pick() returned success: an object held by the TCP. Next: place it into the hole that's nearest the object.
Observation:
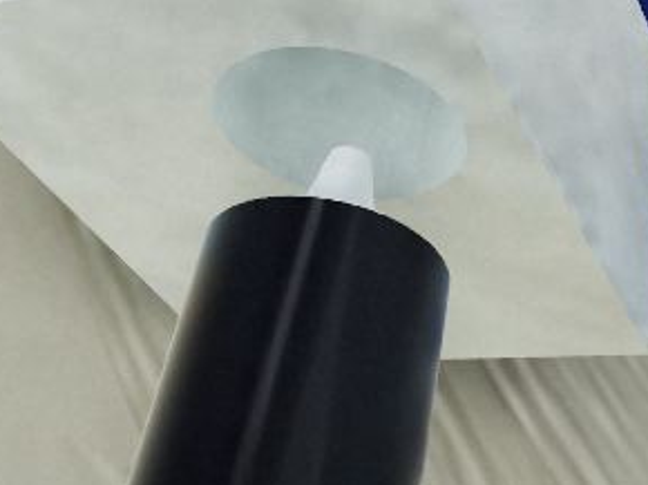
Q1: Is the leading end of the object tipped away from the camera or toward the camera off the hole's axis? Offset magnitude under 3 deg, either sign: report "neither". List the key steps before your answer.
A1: Leading end at (350, 158)
20 mm back along its center line: (308, 347)
If it were straight, that would be at (303, 348)
The difference has a component of 2.2 px toward the camera
At about 4.68 px/mm, that's 2.2 / 4.68 = 0.5 mm
Its back end leans asin(0.5 / 20) = 1° that way, so its leading end points away from the camera
Answer: neither
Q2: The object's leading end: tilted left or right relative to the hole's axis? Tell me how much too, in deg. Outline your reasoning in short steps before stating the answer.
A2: Leading end at (350, 158)
20 mm back along its center line: (308, 347)
If it were straight, that would be at (303, 348)
The difference has a component of 4.0 px right
At about 11.07 px/mm, that's 4.0 / 11.07 = 0.4 mm
Its back end leans asin(0.4 / 20) = 1° that way, so its leading end points left
Answer: left, 1 deg
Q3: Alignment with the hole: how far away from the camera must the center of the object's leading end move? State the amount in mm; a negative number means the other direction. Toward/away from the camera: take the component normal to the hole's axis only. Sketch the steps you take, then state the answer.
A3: Leading end at (350, 158), hole at (338, 128)
Gap along the axis ≈ 1.7 mm
Pushed straight in, it lands at (353, 144)
Its miss has a component of 12.0 px away from the camera
Scale that way ≈ 5.32 px/mm
Offset = 12.0 / 5.32 = 2.3 mm
Answer: -2.3
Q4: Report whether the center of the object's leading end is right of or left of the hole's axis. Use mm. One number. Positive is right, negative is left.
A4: 2.0
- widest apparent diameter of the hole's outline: 261 px
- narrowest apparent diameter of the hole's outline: 144 px
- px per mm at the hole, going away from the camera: 5.4
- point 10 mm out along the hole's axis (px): (315, 216)
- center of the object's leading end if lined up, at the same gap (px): (334, 142)
